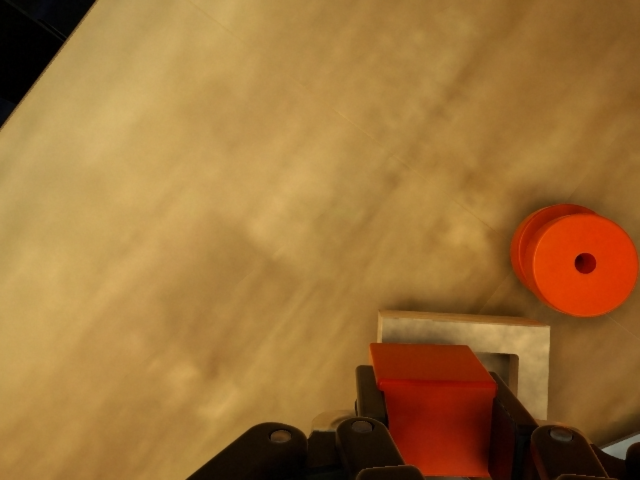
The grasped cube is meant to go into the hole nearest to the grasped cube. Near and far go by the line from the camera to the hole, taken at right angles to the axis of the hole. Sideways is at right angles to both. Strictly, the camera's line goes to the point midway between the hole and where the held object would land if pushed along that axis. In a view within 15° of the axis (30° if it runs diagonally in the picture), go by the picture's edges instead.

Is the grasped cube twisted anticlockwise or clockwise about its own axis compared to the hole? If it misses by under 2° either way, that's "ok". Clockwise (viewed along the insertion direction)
ok

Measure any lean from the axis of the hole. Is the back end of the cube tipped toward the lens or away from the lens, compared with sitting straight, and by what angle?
Away from the lens, 8.9°

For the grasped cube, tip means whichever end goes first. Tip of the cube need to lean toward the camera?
No

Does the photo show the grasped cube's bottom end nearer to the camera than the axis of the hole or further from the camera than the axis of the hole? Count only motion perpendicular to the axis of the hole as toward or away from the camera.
nearer

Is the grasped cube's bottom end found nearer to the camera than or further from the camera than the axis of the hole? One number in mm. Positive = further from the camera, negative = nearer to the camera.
-13.3
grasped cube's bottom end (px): (417, 383)
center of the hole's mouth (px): (459, 400)
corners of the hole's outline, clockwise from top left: (404, 347), (519, 354), (515, 455), (400, 446)
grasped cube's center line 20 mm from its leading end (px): (427, 410)
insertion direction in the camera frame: [0.07, 0.03, 1.00]
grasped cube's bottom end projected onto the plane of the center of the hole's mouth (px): (415, 380)
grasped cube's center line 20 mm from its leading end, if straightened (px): (424, 399)
